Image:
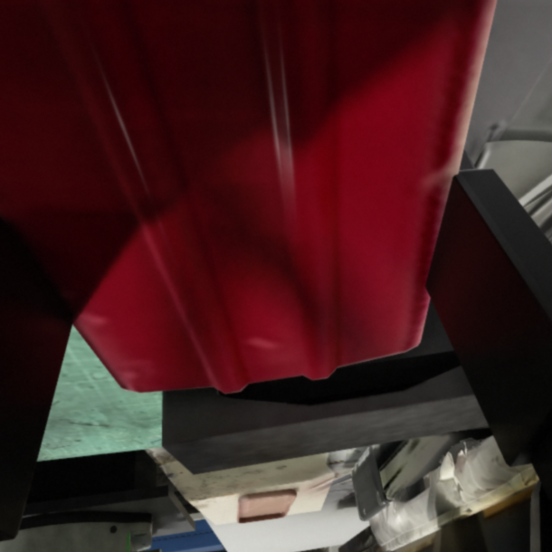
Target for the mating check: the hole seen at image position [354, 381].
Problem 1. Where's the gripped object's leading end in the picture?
[275, 376]

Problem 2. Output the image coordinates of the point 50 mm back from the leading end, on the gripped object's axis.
[225, 153]

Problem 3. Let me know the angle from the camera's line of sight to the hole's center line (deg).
24.9°

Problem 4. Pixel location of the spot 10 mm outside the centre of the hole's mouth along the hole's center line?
[355, 362]

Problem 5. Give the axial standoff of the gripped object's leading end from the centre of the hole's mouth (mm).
12.4 mm

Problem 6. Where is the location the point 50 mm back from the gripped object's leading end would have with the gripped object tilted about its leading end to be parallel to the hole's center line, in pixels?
[226, 186]

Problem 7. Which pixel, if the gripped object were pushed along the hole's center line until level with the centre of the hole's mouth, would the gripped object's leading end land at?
[281, 399]

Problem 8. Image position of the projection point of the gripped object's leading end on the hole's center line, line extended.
[356, 357]

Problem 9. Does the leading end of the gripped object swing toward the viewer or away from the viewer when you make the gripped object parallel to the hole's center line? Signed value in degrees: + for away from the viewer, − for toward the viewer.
7.0

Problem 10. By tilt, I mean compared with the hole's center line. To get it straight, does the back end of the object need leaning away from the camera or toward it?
Toward the camera

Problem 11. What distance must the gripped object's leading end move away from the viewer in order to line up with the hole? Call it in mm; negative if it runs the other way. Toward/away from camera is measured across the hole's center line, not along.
2.9

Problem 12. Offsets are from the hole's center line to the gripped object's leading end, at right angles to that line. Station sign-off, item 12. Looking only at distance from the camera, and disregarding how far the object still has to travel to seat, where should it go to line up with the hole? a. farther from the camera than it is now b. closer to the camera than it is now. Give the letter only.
a

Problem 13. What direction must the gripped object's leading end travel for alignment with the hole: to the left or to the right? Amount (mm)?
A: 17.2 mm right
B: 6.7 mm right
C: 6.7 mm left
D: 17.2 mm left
A

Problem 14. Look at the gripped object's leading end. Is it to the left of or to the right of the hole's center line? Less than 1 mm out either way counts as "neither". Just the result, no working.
left
